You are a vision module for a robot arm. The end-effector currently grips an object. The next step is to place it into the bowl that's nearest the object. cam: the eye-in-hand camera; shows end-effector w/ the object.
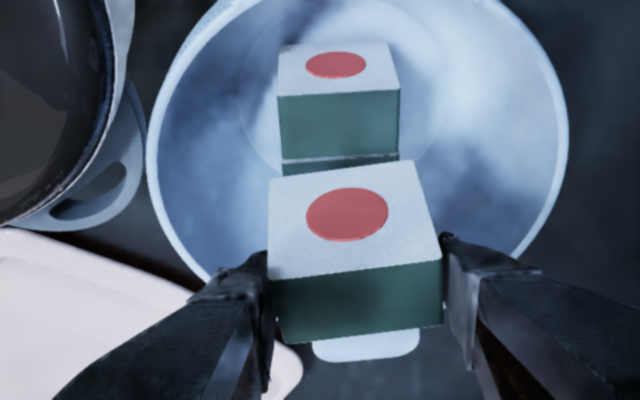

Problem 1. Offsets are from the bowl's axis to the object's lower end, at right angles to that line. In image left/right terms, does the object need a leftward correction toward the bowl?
No
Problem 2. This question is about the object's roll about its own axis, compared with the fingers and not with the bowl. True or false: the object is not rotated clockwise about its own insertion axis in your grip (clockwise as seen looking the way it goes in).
True
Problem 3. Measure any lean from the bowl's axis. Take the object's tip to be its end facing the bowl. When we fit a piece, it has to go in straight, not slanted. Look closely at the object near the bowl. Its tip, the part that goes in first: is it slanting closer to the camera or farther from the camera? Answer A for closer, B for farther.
A
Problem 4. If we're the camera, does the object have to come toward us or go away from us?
away from us
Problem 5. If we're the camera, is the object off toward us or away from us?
toward us
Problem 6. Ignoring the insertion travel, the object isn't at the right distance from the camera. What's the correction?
Move it farther from the camera.
